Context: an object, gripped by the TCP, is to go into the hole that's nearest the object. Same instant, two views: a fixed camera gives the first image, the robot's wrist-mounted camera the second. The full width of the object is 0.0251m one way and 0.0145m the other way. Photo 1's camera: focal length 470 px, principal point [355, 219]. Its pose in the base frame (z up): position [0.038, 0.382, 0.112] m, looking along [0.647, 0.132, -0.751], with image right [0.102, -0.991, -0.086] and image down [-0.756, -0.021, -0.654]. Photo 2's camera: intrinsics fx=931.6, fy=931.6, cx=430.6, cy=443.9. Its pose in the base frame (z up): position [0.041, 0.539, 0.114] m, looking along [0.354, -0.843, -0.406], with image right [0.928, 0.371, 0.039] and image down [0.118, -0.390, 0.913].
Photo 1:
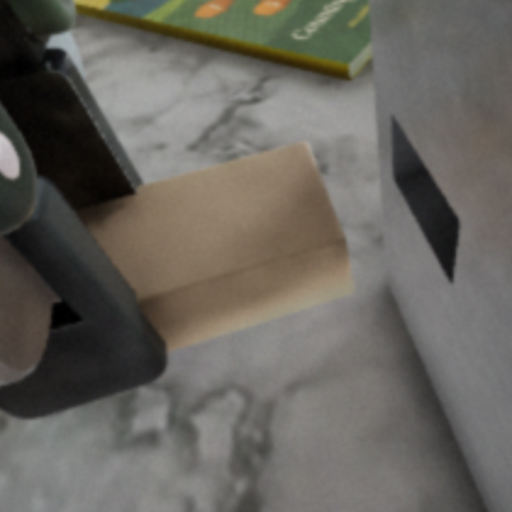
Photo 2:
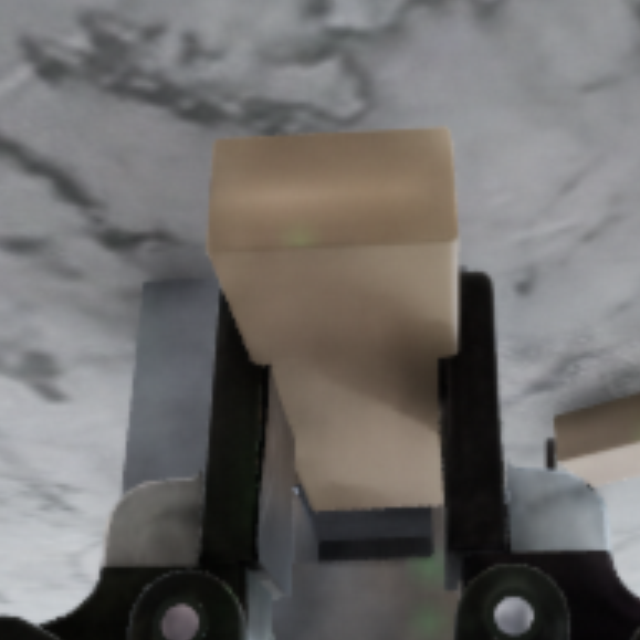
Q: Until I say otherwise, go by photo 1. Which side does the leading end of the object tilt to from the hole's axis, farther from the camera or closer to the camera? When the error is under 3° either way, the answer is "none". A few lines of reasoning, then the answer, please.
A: If it were straight, the object would be seen about 85° from end-on
It's seen about 85° from end-on
Its tail end leans 85 - 85 = 0°
Final answer: none
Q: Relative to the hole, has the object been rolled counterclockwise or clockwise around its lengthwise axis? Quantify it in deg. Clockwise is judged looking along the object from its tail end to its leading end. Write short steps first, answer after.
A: Across its leading end, its midline runs from [313, 168] to [352, 269]
Matched to the hole, that would run from [313, 167] to [352, 270]
So it's rolled about 1° counterclockwise
Final answer: counterclockwise, 1°
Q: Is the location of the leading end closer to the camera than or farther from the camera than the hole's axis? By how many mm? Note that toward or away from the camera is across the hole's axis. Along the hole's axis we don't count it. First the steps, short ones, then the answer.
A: Photo 1: leading end at [331, 213], hole at [420, 195]
Photo 2: leading end at [383, 470], hole at [361, 519]
Let g be the gap along the axis, d the offset away from photo 1's camera, and s the offset downward in photo 1
s ≈ -1.4 mm
In photo 1 it looks 15.5 mm out along the axis: 0.96 g + 0.28 d = 15.5
In photo 2 it looks 6.1 mm across the axis (right is positive): 0.83 d - 0.55 s = 6.1
Solving: g = 14.3 mm, d = 6.4 mm
Final answer: farther, 6.4 mm
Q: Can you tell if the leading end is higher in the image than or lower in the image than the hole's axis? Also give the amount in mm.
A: higher, 1.4 mm
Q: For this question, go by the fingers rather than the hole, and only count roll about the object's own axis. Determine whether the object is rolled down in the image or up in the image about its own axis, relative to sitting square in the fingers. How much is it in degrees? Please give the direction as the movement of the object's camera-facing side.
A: up, 2°
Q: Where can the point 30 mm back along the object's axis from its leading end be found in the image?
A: [156, 264]
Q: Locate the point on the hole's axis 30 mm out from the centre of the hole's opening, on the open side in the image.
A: [240, 249]
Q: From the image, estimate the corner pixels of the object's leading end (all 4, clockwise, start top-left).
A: [307, 138], [347, 240], [356, 294], [319, 194]
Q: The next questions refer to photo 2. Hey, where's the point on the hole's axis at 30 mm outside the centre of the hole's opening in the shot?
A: [343, 456]
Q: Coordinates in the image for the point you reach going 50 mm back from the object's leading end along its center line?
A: [355, 317]
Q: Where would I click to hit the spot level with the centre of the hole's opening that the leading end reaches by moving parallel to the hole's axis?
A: [389, 499]
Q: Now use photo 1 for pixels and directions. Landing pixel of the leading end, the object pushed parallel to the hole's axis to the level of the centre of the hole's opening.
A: [408, 191]
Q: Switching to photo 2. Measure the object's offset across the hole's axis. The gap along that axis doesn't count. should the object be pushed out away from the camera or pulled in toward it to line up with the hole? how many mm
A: pulled in toward the camera, 2.7 mm
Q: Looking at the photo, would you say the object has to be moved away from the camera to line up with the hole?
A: No
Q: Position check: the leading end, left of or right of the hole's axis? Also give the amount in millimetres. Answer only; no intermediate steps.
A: right, 6.0 mm
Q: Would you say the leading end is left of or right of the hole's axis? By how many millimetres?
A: right, 6.0 mm
